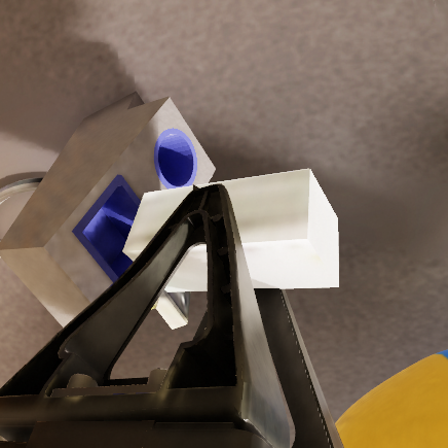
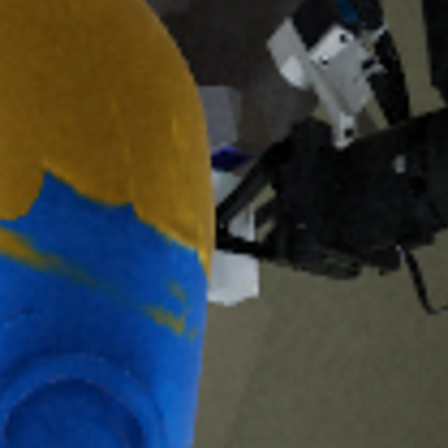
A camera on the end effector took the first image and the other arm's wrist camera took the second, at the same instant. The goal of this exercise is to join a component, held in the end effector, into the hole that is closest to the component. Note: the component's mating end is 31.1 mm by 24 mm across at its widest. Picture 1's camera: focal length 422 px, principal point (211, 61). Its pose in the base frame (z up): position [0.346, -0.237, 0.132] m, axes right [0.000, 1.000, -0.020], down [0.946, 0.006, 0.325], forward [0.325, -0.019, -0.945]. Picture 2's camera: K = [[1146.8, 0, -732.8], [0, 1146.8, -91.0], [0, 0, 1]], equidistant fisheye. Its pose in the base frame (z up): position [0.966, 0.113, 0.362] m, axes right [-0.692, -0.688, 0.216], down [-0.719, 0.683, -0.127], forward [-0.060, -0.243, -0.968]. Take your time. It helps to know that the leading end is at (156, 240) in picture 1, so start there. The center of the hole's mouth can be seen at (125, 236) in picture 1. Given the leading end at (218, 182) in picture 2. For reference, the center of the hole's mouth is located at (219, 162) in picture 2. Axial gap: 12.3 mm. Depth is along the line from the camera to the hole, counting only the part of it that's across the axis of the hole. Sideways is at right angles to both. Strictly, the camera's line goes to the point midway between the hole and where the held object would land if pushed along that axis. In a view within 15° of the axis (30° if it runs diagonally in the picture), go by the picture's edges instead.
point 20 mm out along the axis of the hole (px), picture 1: (161, 233)
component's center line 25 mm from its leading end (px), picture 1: (212, 237)
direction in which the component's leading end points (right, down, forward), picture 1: [-0.87, 0.23, 0.44]
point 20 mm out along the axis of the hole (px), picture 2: (226, 195)
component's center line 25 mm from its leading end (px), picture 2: (220, 224)
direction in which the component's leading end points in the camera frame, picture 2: [0.28, -0.82, 0.50]
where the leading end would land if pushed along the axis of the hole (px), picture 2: (214, 162)
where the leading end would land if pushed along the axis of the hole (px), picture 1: (134, 242)
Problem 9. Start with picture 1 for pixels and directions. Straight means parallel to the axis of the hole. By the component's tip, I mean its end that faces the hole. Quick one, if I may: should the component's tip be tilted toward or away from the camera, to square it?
Away
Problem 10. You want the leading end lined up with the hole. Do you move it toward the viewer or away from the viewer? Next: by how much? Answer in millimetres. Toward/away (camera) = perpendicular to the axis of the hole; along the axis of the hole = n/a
4.7 mm toward
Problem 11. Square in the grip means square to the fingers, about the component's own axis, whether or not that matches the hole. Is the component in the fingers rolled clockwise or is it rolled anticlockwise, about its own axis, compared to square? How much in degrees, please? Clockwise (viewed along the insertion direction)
6.0° anticlockwise
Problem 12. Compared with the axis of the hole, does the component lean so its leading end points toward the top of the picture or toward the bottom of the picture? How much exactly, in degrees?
0.5° up
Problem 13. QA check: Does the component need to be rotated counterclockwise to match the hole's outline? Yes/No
No
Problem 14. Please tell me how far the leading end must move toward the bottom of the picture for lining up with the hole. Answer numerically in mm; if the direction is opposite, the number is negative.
-2.6
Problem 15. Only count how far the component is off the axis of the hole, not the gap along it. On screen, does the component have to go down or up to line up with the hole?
Up
